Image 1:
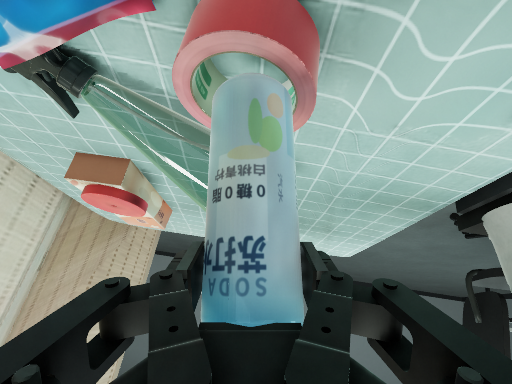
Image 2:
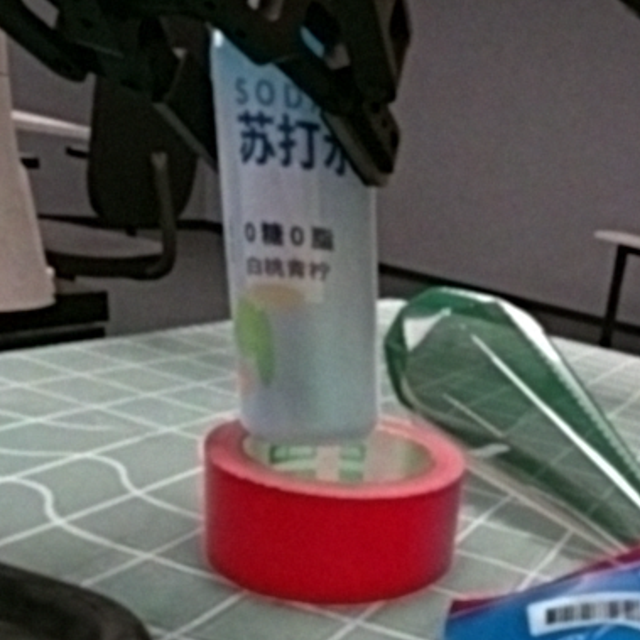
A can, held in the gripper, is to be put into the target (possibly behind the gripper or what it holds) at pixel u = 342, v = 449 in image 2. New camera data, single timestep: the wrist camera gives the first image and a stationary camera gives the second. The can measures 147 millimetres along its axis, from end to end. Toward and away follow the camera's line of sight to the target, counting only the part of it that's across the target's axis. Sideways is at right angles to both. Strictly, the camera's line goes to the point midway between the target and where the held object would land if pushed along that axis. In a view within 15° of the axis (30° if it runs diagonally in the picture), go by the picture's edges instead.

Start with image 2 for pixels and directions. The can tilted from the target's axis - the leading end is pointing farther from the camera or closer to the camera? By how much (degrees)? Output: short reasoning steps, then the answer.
If it were straight, the can would be seen about 71° from end-on
It's seen about 80° from end-on
Its tail end leans 80 - 71 = 9° farther from the camera, so its leading end points closer to the camera
Answer: 9 degrees closer

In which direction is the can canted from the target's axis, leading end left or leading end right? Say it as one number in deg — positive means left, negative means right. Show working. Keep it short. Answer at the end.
Leading end at [313, 437]
50 mm back along its center line: [307, 310]
If it were straight, that would be at [319, 313]
The difference has a component of 13.0 px left
At about 2.89 px/mm, that's 13.0 / 2.89 = 4.5 mm
Its tail end leans asin(4.5 / 50) = 5° that way, so its leading end points right
Answer: -5

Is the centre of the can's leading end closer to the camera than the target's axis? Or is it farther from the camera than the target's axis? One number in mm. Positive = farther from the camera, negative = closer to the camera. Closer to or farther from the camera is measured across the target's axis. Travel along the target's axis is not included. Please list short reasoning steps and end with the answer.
Image 2: leading end at [313, 437], target at [342, 449]
Image 1: leading end at [252, 95], target at [243, 98]
Let g be the gap along the axis, d the offset away from image 2's camera, and s the offset to the right in image 2
s ≈ -11.3 mm
In image 2 it looks 3.6 mm out along the axis: 0.94 g + 0.34 d + 0.01 s = 3.6
In image 1 it looks 5.0 mm across the axis (right is positive): 0.63 d - 0.78 s = 5.0
Solving: g = 6.1 mm, d = -6.1 mm
Answer: -6.1
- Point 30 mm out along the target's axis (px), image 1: [236, 133]
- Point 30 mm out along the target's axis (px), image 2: [347, 380]
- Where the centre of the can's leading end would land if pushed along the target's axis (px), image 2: [312, 451]
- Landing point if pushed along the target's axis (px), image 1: [253, 88]
